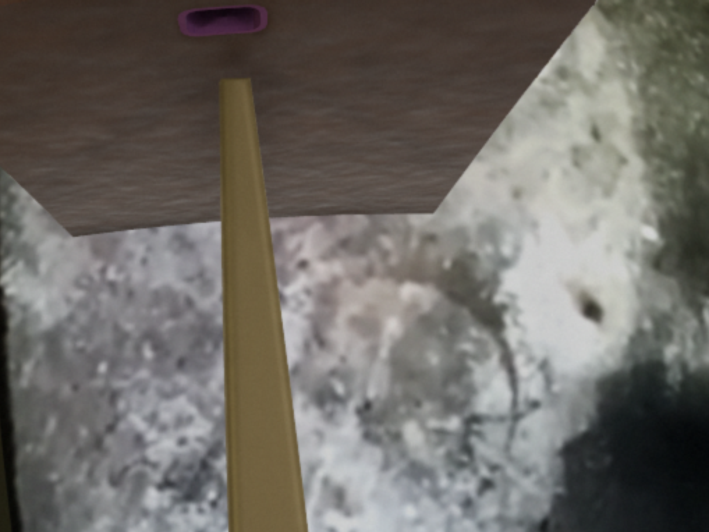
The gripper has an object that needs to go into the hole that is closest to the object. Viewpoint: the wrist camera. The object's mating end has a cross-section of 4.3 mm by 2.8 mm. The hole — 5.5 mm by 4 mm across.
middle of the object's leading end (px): (234, 80)
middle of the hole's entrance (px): (223, 20)
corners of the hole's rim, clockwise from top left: (183, 12), (260, 6), (260, 29), (188, 35)
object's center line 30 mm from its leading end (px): (260, 423)
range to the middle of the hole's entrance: 6.9 cm
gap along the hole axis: 1.8 mm
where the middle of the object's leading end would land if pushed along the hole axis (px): (233, 62)
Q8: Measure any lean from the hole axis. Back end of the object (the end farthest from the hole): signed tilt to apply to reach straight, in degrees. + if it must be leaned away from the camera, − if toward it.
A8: -8°
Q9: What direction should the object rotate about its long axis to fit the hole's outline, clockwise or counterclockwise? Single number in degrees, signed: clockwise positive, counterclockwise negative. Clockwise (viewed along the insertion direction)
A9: -11
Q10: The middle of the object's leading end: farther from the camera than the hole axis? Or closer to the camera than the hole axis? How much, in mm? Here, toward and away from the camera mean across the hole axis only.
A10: farther, 7.9 mm
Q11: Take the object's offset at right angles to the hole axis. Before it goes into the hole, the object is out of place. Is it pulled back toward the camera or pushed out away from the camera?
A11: Pushed out
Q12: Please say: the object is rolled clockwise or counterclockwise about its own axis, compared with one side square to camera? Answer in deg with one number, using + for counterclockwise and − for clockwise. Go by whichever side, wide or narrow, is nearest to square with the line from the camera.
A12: -10
